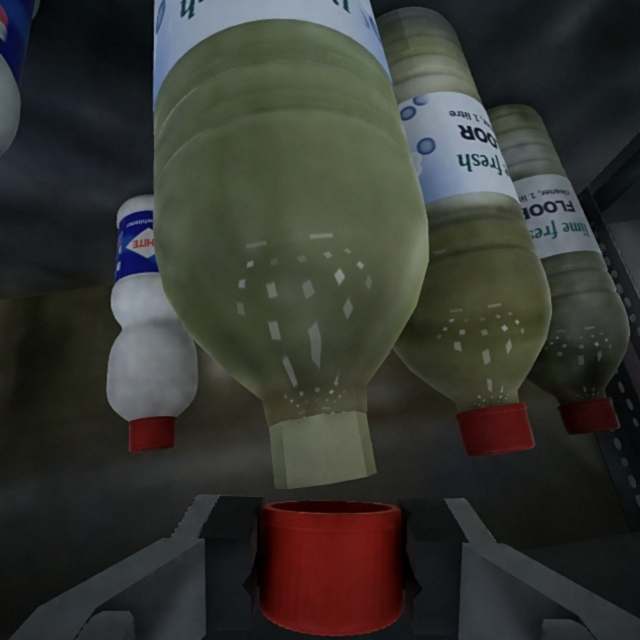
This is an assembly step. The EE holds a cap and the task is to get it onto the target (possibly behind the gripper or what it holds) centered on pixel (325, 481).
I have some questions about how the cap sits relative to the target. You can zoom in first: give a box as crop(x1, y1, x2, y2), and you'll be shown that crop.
crop(190, 390, 440, 640)
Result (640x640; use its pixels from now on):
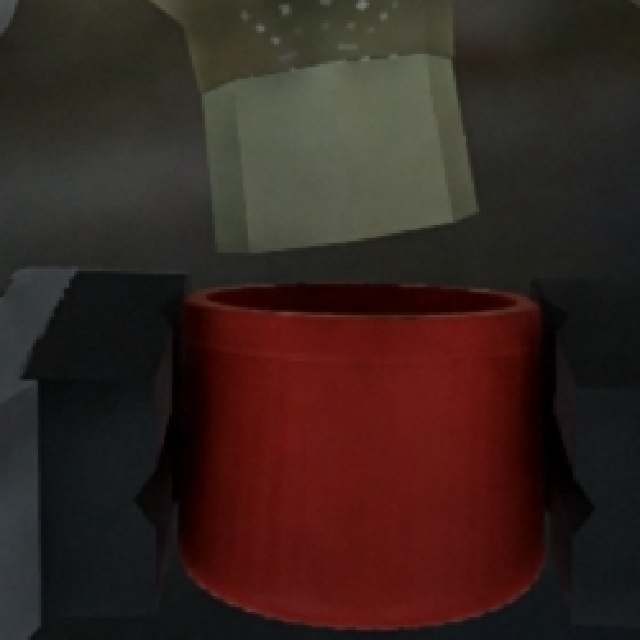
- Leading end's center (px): (361,297)
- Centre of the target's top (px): (347,233)
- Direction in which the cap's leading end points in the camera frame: [0.01, -0.93, 0.36]
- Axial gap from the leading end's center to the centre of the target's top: 5 mm
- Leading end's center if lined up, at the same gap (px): (354,286)
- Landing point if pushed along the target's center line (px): (353,238)
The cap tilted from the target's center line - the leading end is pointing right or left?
Right
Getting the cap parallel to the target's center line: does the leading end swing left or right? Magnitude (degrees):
Left, 9°
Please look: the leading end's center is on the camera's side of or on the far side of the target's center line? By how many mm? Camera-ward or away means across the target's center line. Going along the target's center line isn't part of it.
Unclear from this view: probably between 22 mm to the camera's side and 4 mm to the camera's side. I'd look again from closer, or from another side.
